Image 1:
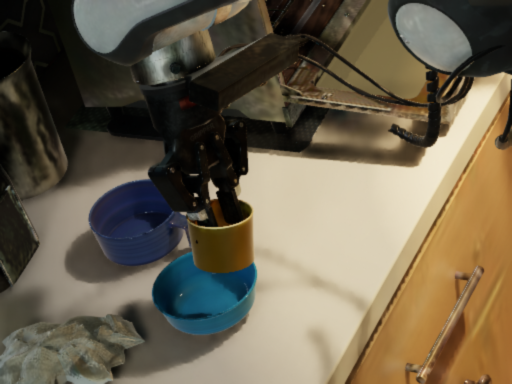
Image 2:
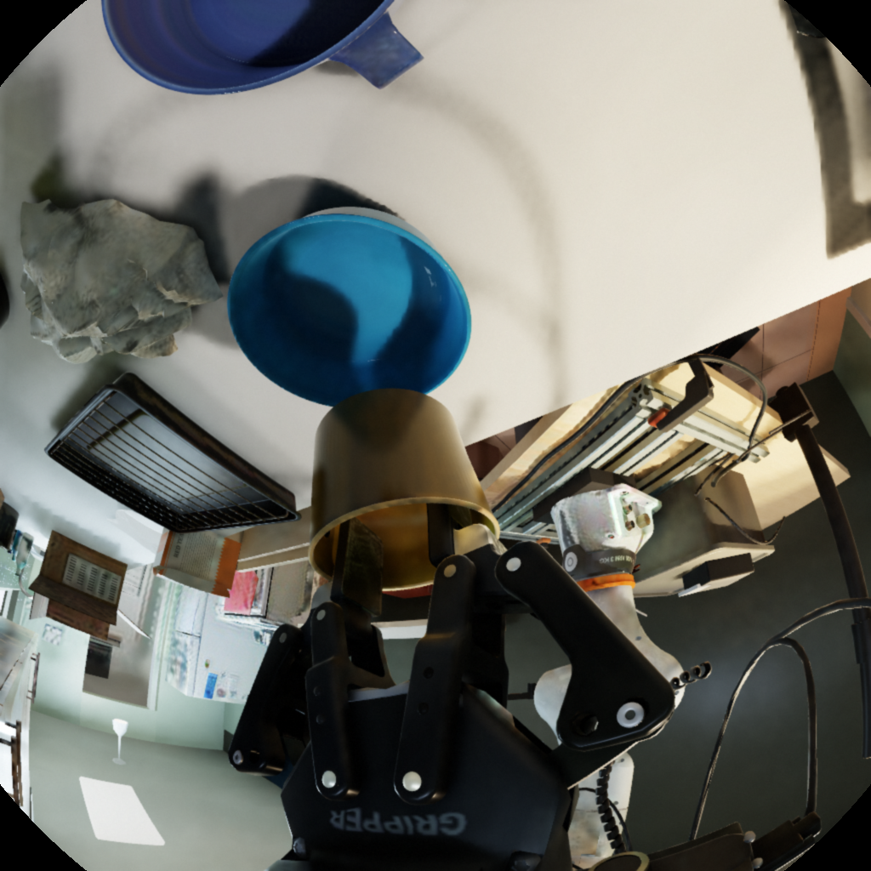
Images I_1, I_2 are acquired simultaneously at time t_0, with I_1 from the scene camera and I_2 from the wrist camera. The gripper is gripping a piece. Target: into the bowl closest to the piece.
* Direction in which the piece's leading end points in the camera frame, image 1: [0.09, 0.90, 0.43]
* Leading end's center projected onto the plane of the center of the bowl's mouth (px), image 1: [233, 288]
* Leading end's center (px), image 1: [224, 259]
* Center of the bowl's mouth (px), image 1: [204, 282]
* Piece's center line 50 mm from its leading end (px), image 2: [402, 541]
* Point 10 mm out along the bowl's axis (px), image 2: [340, 346]

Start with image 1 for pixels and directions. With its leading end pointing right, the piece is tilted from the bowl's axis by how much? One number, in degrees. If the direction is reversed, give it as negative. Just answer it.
-10

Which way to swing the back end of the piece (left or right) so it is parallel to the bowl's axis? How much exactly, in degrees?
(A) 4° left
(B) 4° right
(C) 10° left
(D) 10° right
C

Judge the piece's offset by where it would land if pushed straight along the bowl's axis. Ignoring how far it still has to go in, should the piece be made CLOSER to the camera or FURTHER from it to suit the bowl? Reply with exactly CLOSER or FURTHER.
FURTHER

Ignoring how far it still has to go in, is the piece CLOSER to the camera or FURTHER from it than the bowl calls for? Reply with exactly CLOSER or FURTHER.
CLOSER
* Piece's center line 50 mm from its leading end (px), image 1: [219, 217]
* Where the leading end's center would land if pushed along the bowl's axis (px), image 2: [394, 376]
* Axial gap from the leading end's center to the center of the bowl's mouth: 41.2 mm

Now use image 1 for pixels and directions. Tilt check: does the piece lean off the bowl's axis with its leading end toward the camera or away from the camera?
Toward

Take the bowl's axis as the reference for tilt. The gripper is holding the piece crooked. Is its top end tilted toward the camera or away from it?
away
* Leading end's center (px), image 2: [386, 443]
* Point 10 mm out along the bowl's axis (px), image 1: [201, 275]
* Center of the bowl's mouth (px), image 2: [343, 332]

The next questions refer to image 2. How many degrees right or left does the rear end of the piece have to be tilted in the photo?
10° left.

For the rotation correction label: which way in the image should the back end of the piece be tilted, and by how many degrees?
Left, 10°
